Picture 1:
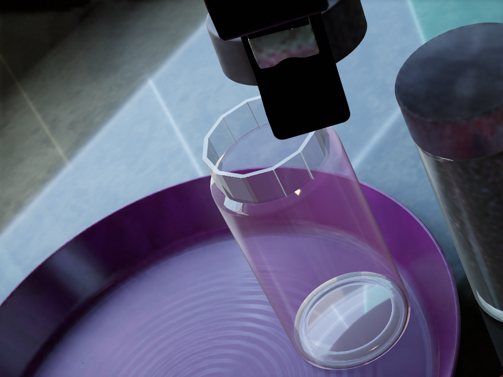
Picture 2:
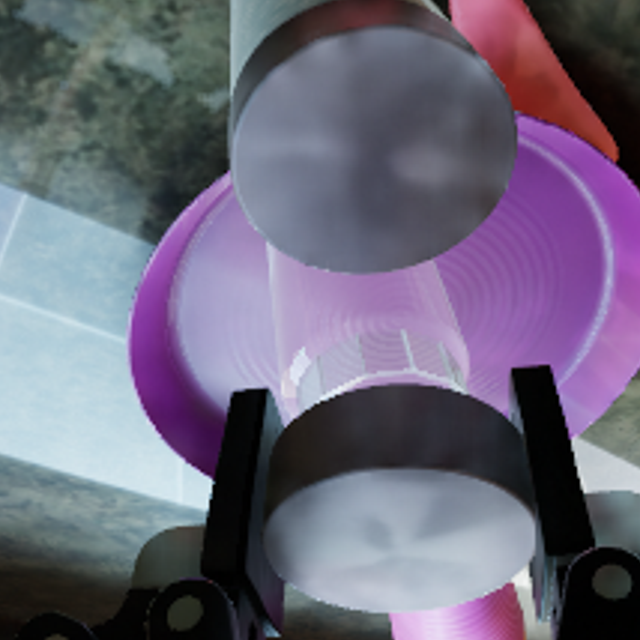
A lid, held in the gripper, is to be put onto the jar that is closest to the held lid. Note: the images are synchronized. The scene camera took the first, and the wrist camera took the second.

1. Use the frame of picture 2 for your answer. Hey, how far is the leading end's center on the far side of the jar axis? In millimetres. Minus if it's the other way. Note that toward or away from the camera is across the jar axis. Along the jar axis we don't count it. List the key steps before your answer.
Picture 2: leading end at (398, 474), jar at (387, 430)
Picture 1: leading end at (293, 45), jar at (259, 133)
Let g be the gap along the axis, d the offset away from picture 2's camera, and s the offset to the right in picture 2
s ≈ 0.2 mm
In picture 2 it looks 7.6 mm out along the axis: 0.79 g + 0.61 d = 7.6
In picture 1 it looks 19.6 mm across the axis (right is positive): -0.99 d - 0.15 s = 19.6
Solving: g = 24.9 mm, d = -19.8 mm
So: -19.8
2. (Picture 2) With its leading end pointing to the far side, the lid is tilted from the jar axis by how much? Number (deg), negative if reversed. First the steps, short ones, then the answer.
If it were straight, the lid would be seen about 56° from end-on
It's seen about 52° from end-on
Its back end leans 56 - 52 = 4° to the near side, so its leading end points to the far side
So: 4
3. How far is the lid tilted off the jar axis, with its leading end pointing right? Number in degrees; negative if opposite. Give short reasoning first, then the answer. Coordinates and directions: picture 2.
Leading end at (398, 474)
10 mm back along its center line: (400, 525)
If it were straight, that would be at (410, 526)
The difference has a component of 9.4 px left
At about 6.39 px/mm, that's 9.4 / 6.39 = 1.5 mm
Its back end leans asin(1.5 / 10) = 9° that way, so its leading end points right
So: 9
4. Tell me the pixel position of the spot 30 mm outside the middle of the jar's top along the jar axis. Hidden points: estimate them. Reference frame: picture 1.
(222, 56)
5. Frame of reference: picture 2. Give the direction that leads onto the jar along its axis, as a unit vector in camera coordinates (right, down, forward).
[-0.15, -0.79, 0.60]
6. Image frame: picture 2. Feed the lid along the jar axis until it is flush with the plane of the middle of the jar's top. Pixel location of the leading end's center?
(374, 366)
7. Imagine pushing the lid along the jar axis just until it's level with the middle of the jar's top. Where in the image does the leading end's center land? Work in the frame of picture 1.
(322, 109)
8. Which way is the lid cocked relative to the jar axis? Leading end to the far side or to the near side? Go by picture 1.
near side
